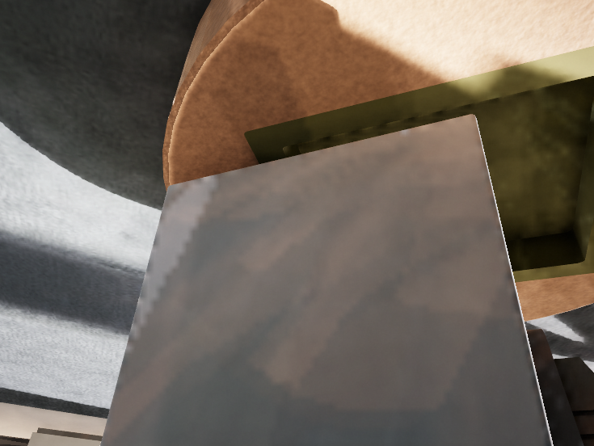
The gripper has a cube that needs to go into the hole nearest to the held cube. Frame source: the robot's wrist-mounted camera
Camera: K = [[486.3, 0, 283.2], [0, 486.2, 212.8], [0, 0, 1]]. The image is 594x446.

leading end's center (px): (347, 242)
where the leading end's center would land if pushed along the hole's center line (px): (346, 207)
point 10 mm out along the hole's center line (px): (456, 241)
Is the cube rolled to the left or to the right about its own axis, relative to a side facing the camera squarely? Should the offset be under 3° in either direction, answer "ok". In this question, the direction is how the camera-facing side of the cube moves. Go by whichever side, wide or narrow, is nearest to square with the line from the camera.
left
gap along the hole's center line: 11.8 mm
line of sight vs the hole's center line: 52.8°
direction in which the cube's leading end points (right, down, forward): [0.05, -0.78, 0.63]
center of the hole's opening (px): (450, 211)
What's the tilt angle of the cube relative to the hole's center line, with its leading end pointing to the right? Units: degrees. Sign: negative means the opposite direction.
-0.3
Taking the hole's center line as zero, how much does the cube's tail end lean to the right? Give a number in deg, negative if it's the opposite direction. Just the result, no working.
0.3
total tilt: 0.6°
